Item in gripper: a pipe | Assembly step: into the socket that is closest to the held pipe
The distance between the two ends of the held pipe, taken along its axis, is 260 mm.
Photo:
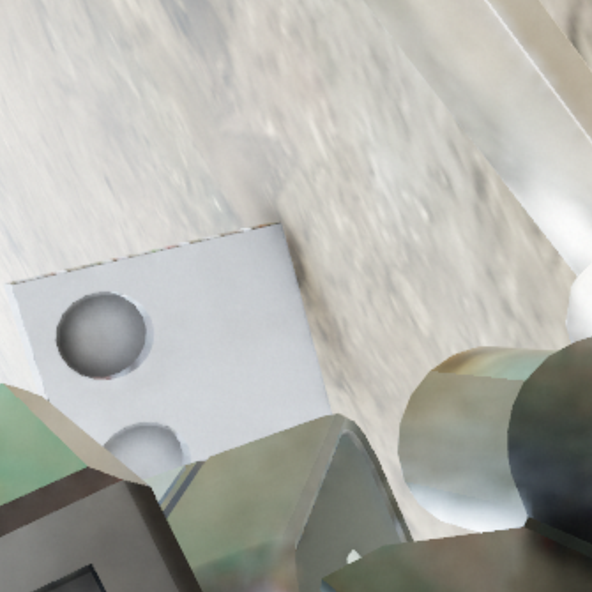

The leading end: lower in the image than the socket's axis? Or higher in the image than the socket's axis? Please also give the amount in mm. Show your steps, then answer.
Leading end at (482, 436), socket at (105, 335)
Gap along the axis ≈ 273.8 mm
Pushed straight in, it lands at (94, 347)
Its miss has a component of 11.3 px toward the bottom of the picture
Scale that way ≈ 3.37 px/mm
Offset = 11.3 / 3.37 = 3.4 mm
Answer: Lower, 3.4 mm
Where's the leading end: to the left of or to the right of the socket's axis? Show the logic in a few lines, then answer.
Leading end at (482, 436), socket at (105, 335)
Gap along the axis ≈ 273.8 mm
Pushed straight in, it lands at (94, 347)
Its miss has a component of 11.8 px left
Scale that way ≈ 3.55 px/mm
Offset = 11.8 / 3.55 = 3.3 mm
Answer: Left
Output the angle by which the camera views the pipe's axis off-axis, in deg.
30 degrees
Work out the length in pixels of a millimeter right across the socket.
3.5
